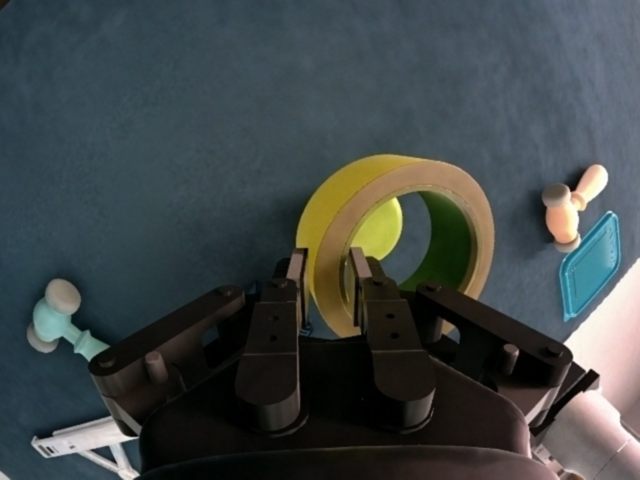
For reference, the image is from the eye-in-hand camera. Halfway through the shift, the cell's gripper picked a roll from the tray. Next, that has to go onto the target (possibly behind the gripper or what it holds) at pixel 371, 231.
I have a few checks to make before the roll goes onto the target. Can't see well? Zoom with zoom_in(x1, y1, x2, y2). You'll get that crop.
zoom_in(220, 90, 490, 360)
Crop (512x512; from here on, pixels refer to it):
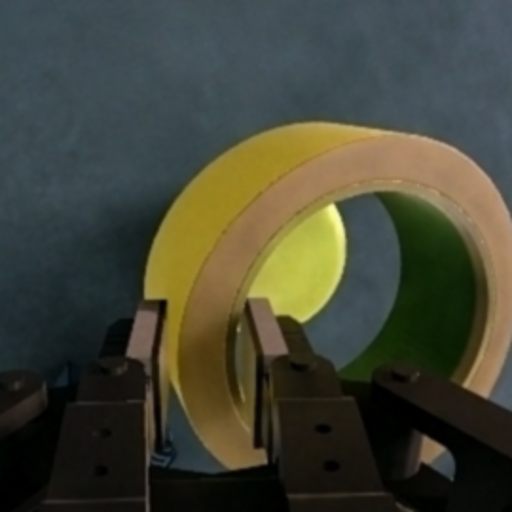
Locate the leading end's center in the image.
[302, 280]
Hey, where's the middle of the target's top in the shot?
[287, 268]
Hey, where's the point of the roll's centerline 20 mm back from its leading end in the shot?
[328, 299]
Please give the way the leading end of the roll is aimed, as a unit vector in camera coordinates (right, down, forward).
[-0.22, -0.29, 0.93]
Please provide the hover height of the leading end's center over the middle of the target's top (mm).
4
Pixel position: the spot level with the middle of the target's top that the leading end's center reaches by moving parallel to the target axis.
[298, 277]
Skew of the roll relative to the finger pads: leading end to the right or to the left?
Left
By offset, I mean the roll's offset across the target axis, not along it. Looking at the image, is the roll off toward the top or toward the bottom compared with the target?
It's off toward the bottom of the image.
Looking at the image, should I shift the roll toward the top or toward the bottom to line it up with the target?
Shift it toward the top of the image.
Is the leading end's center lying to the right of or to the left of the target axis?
Right
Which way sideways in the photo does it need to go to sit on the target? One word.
left
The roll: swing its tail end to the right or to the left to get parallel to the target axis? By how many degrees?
3° left
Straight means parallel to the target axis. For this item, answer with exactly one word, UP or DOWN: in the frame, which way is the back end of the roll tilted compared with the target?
DOWN
